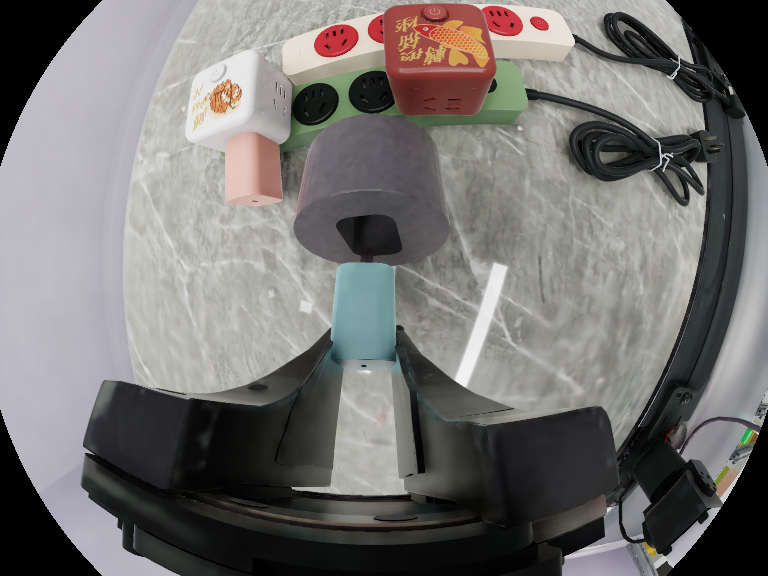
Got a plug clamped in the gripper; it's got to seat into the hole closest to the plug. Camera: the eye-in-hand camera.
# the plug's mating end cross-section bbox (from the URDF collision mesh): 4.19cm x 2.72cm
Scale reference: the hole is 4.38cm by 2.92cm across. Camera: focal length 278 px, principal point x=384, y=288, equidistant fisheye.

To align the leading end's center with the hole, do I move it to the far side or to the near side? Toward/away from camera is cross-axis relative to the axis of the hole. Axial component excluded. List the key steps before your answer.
Leading end at x=367, y=253, hole at x=371, y=238
Gap along the axis ≈ 6.5 mm
Pushed straight in, it lands at x=367, y=243
Its miss has a component of 5.0 px to the far side
Scale that way ≈ 0.87 px/mm
Offset = 5.0 / 0.87 = 5.7 mm
So: Near side

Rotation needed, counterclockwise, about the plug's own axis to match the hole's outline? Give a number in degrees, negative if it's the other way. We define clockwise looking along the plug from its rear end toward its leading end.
13

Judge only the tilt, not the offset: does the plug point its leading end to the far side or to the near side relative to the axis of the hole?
Far side

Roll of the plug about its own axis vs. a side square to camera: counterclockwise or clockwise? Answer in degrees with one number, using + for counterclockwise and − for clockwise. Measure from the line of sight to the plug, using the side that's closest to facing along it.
2

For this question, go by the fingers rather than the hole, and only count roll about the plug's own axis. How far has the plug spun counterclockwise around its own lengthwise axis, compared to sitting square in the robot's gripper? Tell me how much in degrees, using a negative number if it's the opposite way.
0

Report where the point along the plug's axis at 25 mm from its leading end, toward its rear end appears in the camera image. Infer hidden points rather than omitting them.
x=365, y=298

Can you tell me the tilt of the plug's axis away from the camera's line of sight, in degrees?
60

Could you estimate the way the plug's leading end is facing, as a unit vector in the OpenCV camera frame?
[0.01, -0.92, 0.39]

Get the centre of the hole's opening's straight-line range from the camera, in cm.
14.5 cm

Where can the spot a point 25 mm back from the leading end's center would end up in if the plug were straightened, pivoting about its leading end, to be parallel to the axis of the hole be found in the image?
x=366, y=299

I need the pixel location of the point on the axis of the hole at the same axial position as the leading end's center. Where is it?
x=371, y=249
